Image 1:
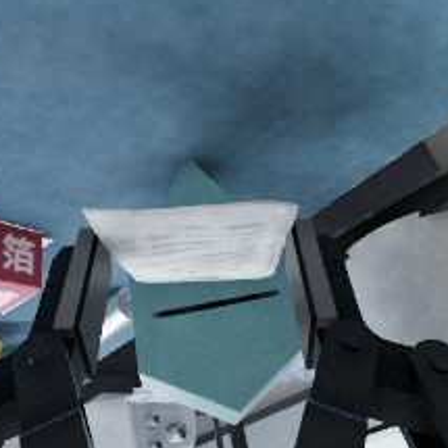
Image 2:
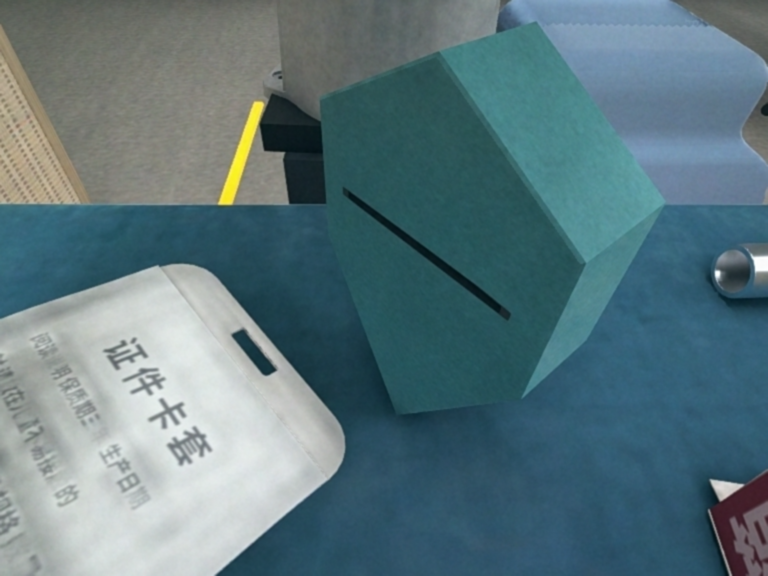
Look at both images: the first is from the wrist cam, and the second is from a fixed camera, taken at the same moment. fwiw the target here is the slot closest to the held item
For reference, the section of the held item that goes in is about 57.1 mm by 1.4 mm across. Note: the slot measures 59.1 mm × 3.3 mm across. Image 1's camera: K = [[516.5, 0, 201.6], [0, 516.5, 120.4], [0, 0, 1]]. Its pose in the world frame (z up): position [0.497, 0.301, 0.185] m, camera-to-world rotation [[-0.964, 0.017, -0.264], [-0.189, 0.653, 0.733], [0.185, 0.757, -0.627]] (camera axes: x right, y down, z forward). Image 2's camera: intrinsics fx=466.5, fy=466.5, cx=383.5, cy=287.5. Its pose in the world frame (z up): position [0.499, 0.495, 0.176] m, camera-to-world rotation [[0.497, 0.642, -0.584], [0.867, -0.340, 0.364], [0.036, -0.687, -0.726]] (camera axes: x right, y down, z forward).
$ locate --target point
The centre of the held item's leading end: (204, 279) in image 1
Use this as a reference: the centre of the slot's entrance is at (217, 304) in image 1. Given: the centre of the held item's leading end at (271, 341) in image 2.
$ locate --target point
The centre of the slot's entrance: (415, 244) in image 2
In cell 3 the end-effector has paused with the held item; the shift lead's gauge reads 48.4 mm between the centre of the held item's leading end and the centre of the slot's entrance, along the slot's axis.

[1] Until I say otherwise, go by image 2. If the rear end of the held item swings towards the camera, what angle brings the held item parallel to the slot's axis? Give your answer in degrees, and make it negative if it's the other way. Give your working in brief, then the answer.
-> If it were straight, the held item would be seen about 77° from end-on
It's seen about 65° from end-on
Its rear end leans 77 - 65 = 12° towards the camera, so its leading end points away from the camera
=> -12
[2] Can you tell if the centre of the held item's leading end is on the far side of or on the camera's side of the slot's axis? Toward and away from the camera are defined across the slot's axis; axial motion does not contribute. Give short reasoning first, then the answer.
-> Image 2: leading end at (271, 341), slot at (415, 244)
Image 1: leading end at (204, 279), slot at (217, 304)
Let g be the gap along the axis, d the offset away from image 2's camera, and s the offset downward in image 2
s ≈ 3.0 mm
In image 2 it looks 34.9 mm out along the axis: 0.83 g + 0.56 d - 0.01 s = 34.9
In image 1 it looks 9.3 mm out along the axis: 0.35 g + 0.88 d + 0.33 s = 9.3
Solving: g = 48.8 mm, d = -10.0 mm
=> Camera's side
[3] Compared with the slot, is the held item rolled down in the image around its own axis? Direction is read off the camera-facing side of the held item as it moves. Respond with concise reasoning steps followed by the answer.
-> Across its leading end, its midline runs from (207, 267) to (348, 430)
Matched to the slot, that would run from (207, 280) to (352, 419)
So it's rolled about 9° down in the image
=> Yes
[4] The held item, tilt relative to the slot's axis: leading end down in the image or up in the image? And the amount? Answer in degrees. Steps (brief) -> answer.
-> Leading end at (271, 341)
30 mm back along its center line: (116, 422)
If it were straight, that would be at (119, 429)
The difference has a component of 8.2 px up in the image
At about 5.99 px/mm, that's 8.2 / 5.99 = 1.4 mm
Its rear end leans asin(1.4 / 30) = 3° that way, so its leading end points down in the image
=> 3° down
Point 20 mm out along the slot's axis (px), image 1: (218, 288)
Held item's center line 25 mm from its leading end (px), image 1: (201, 267)
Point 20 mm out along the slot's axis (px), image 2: (356, 277)
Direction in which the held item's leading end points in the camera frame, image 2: [0.68, -0.36, 0.64]
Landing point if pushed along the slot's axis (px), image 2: (439, 244)
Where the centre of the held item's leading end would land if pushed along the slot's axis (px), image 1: (203, 318)
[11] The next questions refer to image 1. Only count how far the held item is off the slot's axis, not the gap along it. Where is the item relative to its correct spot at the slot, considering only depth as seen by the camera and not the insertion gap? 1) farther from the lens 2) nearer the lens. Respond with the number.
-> 2
